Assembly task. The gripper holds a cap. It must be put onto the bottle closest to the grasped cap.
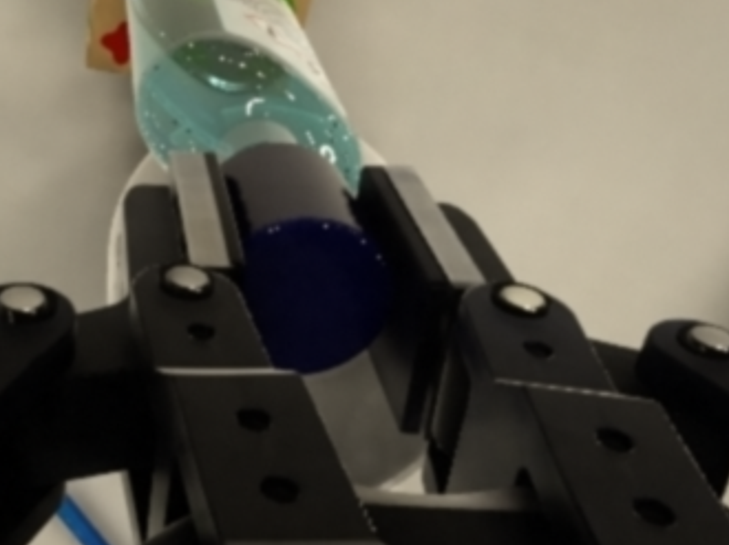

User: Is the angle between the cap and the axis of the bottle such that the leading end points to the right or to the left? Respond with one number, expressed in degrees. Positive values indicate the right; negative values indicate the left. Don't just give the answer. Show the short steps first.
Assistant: Leading end at (272, 212)
20 mm back along its center line: (294, 278)
If it were straight, that would be at (293, 278)
The difference has a component of 1.8 px to the right
At about 7.37 px/mm, that's 1.8 / 7.37 = 0.2 mm
Its rear end leans asin(0.2 / 20) = 1° that way, so its leading end points to the left
Answer: -1

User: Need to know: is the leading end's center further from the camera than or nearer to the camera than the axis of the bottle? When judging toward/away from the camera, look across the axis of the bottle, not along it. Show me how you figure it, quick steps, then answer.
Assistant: Leading end at (272, 212), bottle at (257, 159)
Gap along the axis ≈ 32.3 mm
Pushed straight on, it lands at (246, 130)
Its miss has a component of 30.4 px nearer to the camera
Scale that way ≈ 5.04 px/mm
Offset = 30.4 / 5.04 = 6.0 mm
Answer: nearer
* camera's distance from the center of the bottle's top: 20.7 cm
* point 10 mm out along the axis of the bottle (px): (265, 183)
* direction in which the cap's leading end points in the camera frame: [0.00, -0.45, 0.89]
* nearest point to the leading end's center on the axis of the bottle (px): (285, 244)
